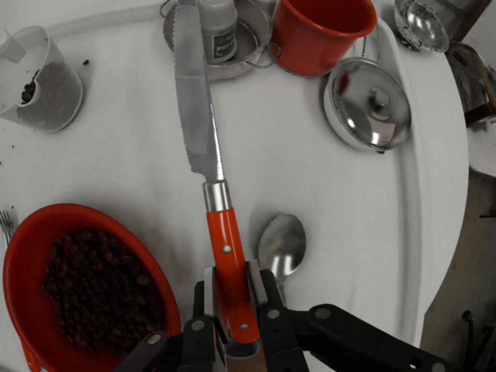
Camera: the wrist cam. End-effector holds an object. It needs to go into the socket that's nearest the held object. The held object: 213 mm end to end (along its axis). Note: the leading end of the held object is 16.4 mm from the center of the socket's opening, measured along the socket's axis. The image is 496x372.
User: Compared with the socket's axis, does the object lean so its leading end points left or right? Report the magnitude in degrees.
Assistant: Right, 11 degrees
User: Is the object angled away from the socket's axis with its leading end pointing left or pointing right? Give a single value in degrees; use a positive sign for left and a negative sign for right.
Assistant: -11
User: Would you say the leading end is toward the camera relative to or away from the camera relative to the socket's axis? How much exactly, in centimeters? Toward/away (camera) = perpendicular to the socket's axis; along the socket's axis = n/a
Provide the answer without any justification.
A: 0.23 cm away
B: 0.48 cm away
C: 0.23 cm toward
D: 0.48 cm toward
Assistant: D
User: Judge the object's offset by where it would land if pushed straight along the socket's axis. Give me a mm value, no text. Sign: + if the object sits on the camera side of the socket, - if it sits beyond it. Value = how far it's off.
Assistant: 4.8
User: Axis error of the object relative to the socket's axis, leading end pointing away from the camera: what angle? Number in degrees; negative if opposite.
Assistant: -13
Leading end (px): [248, 340]
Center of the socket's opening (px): [240, 347]
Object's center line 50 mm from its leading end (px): [232, 273]
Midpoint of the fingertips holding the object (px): [233, 277]
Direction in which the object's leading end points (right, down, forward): [0.17, 0.98, 0.14]
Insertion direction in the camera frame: [-0.02, 0.93, 0.36]
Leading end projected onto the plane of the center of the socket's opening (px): [247, 353]
